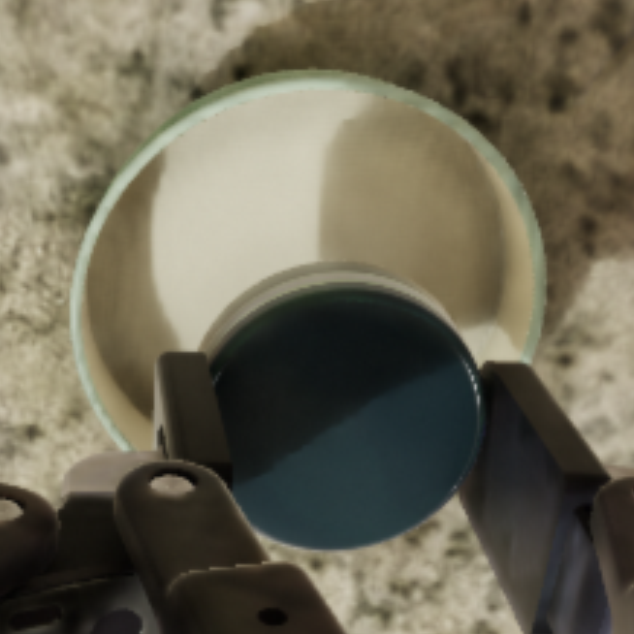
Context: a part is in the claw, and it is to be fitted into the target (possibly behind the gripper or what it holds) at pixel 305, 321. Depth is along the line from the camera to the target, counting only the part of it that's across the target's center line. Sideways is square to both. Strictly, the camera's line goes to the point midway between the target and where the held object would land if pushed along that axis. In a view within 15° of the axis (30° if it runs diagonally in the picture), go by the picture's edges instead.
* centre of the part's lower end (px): [326, 391]
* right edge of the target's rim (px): [532, 241]
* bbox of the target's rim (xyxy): [82, 90, 536, 514]
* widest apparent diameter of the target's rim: 462 px
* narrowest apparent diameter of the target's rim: 415 px
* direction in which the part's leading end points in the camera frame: [0.05, -0.47, 0.88]
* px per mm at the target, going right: 6.6
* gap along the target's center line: 14.4 mm
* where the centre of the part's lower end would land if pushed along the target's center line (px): [313, 352]
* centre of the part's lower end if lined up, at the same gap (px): [318, 358]
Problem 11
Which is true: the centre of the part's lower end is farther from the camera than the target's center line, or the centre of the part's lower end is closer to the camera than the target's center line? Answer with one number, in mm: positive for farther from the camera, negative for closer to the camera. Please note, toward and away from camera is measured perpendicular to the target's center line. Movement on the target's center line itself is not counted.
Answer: 5.5
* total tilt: 1.3°
